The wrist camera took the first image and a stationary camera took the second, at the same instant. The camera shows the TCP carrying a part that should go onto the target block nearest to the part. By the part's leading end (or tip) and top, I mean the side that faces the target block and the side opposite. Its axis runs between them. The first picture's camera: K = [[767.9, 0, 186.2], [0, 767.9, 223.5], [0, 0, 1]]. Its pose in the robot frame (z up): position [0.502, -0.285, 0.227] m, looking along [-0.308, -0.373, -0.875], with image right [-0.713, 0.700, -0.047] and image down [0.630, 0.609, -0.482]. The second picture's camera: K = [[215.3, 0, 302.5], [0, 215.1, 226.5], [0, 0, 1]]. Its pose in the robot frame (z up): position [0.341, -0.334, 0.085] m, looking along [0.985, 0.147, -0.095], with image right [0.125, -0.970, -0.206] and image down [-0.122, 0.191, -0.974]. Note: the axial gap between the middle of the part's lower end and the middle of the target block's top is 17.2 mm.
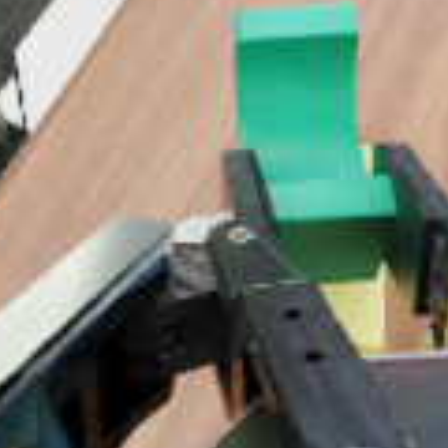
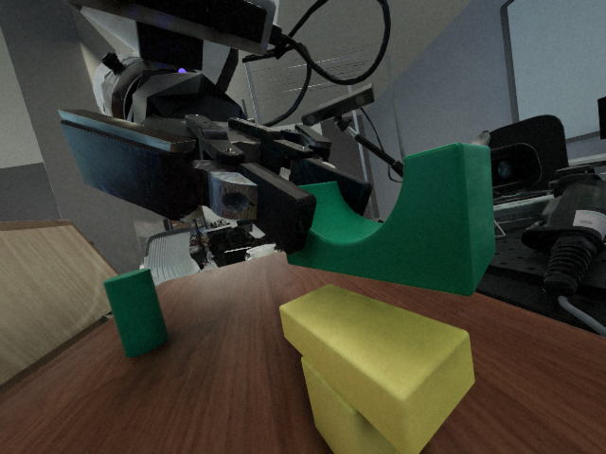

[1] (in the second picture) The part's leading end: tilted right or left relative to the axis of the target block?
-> Left
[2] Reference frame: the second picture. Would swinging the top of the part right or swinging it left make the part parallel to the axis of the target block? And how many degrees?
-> Left, 2°
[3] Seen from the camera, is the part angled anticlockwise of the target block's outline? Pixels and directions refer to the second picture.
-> Yes
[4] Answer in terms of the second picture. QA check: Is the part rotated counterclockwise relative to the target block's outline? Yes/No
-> Yes
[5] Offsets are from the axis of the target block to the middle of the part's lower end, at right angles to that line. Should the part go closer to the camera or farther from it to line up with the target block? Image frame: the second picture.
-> Closer
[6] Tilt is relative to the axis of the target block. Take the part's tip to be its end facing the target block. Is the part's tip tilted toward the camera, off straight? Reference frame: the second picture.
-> No.
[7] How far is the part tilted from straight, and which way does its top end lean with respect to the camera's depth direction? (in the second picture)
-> 2 degrees, top end toward the camera
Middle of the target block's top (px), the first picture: [330, 234]
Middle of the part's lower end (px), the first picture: [298, 179]
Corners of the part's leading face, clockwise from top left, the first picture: [232, 92], [339, 85], [377, 282], [252, 290]
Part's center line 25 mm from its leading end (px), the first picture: [307, 116]
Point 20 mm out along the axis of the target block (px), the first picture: [340, 196]
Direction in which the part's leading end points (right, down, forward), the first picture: [0.05, 0.52, 0.86]
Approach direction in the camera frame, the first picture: [0.05, 0.48, 0.88]
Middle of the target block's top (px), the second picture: [349, 314]
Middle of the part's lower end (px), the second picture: [372, 260]
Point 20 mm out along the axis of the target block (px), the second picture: [338, 259]
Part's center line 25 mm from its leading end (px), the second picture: [361, 187]
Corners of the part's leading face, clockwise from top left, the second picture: [287, 264], [333, 245], [497, 254], [472, 299]
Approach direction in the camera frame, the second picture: [0.21, 0.97, 0.09]
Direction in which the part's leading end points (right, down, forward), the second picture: [0.18, 0.97, 0.13]
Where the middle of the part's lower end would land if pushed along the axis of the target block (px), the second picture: [381, 307]
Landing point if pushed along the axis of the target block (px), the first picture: [293, 213]
